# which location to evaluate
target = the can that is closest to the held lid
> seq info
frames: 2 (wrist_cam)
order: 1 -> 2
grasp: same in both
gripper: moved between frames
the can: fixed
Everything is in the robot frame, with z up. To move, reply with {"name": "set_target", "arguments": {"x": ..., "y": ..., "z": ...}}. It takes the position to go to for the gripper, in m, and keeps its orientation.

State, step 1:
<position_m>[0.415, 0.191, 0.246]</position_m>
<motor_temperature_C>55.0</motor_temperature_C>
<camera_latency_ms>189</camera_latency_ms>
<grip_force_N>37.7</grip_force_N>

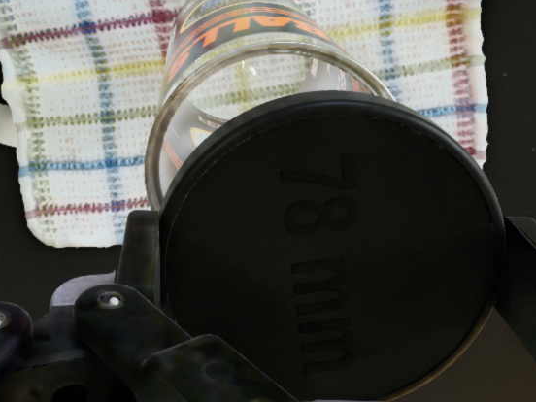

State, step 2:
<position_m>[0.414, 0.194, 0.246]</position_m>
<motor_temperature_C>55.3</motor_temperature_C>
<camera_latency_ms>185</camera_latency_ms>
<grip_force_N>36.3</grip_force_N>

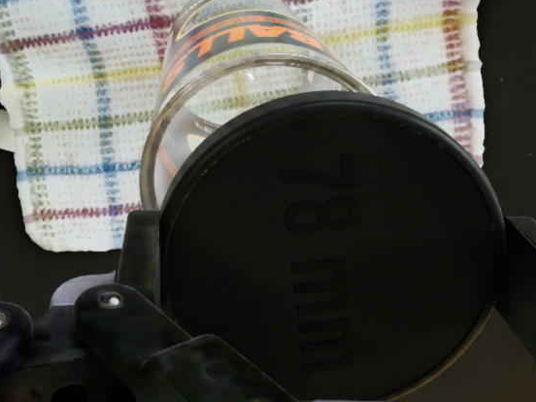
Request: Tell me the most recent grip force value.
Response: 36.3 N

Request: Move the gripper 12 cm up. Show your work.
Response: Now at [0.414, 0.194, 0.246]
Move by [0.000, 0.000, 0.120]
x: 0.414 + 0.000 = 0.414
y: 0.194 + 0.000 = 0.194
z: 0.246 + 0.120 = 0.366
So: {"name": "set_target", "arguments": {"x": 0.414, "y": 0.194, "z": 0.366}}

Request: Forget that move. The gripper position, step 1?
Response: [0.415, 0.191, 0.246]

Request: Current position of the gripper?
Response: [0.414, 0.194, 0.246]
